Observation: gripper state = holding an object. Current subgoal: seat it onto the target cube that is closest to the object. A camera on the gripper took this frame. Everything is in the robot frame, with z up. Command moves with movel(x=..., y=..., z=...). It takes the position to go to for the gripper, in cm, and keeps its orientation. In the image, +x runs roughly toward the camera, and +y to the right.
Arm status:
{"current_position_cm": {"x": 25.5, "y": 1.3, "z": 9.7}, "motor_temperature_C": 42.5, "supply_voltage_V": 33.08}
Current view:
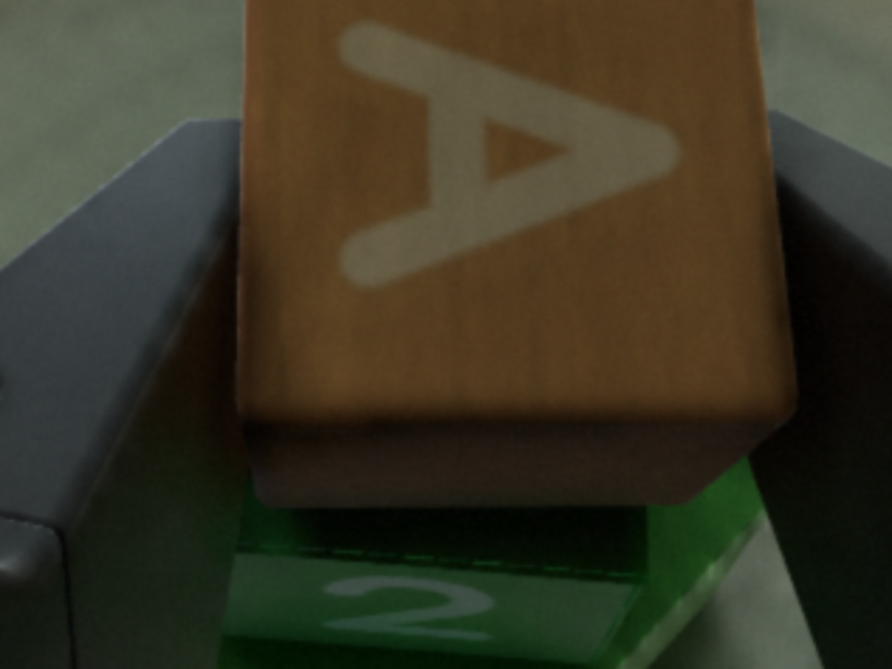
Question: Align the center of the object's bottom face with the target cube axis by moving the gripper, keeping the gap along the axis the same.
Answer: movel(x=25.8, y=1.0, z=9.7)
